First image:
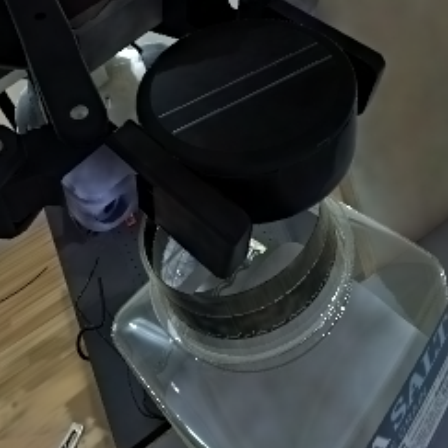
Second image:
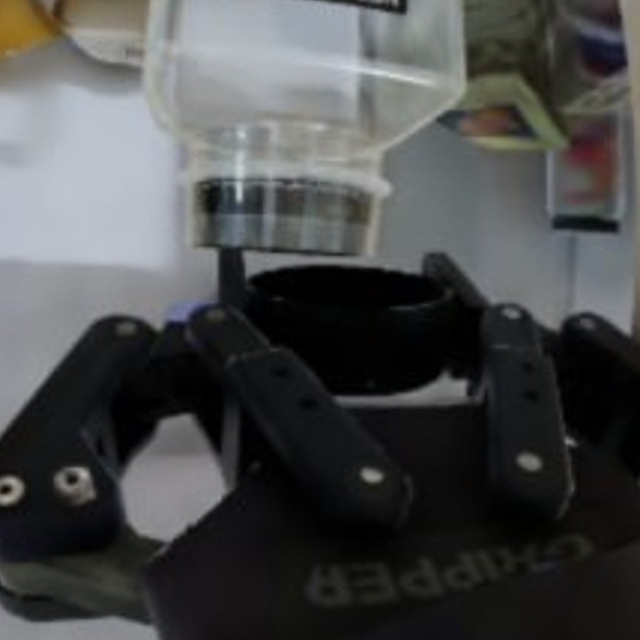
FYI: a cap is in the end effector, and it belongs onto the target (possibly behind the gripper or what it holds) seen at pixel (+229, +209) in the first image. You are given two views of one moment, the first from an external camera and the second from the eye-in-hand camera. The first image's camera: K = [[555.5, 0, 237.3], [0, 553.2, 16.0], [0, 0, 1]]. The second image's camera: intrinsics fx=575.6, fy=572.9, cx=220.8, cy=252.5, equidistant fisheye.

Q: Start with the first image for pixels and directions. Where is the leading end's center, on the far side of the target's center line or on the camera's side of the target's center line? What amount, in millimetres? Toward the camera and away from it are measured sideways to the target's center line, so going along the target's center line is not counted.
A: Far side, 13.3 mm

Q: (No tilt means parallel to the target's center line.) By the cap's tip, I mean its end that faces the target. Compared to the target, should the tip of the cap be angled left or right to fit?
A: Right.

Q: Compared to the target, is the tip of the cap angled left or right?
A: Left.

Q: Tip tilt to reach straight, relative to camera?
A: 7° toward the camera.

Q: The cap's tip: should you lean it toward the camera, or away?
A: toward

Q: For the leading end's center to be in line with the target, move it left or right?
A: Left
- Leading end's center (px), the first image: (252, 136)
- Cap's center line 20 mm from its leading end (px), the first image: (244, 81)
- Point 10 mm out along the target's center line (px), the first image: (217, 182)
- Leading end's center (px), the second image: (348, 283)
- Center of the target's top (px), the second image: (279, 251)
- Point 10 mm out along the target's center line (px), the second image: (277, 289)
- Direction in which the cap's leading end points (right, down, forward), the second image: [0.01, -0.99, -0.16]
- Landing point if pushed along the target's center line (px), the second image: (350, 255)
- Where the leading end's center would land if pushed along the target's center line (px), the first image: (259, 155)

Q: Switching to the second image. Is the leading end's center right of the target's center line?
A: Yes

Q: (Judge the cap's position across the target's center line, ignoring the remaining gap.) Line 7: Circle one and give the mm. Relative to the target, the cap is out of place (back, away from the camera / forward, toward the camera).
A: Forward, toward the camera, 1.1 mm

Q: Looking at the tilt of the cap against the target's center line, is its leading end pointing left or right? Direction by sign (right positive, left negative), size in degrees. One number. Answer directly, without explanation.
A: -1
